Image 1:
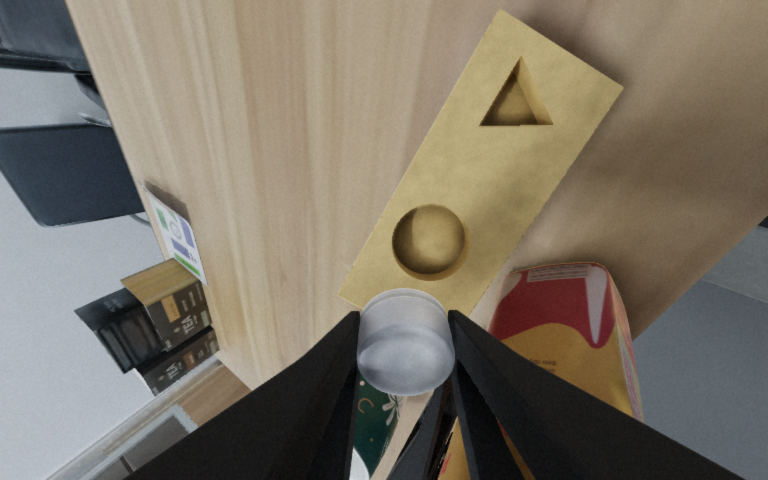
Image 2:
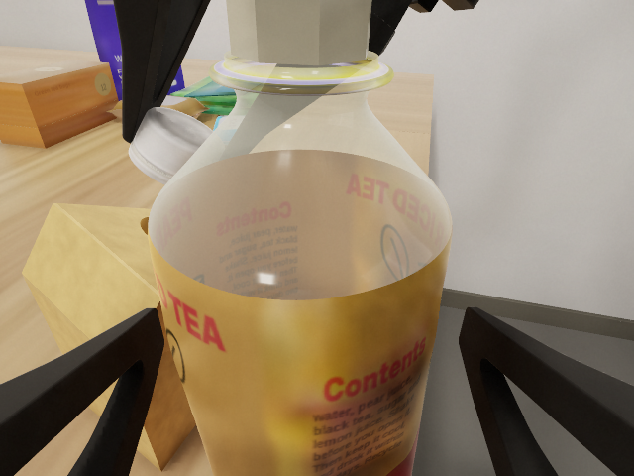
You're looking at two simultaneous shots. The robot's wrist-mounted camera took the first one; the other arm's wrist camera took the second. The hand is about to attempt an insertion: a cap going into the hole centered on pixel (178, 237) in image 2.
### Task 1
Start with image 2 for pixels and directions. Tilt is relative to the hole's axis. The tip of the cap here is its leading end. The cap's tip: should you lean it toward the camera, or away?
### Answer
toward
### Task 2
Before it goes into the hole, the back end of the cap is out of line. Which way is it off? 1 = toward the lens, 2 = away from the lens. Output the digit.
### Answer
1
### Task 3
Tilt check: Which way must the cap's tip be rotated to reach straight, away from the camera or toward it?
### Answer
The tip must be rotated 13° toward the camera.
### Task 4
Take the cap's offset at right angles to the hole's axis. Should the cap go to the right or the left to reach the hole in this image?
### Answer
The right
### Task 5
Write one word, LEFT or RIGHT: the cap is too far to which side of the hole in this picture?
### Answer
LEFT
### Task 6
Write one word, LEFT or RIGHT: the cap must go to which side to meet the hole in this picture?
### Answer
RIGHT
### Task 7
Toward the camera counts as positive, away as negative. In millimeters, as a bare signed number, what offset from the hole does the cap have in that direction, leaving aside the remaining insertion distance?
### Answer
20.5
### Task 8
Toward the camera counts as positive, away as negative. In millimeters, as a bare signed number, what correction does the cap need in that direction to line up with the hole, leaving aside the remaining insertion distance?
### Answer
-20.5
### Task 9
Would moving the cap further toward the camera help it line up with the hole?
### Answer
No
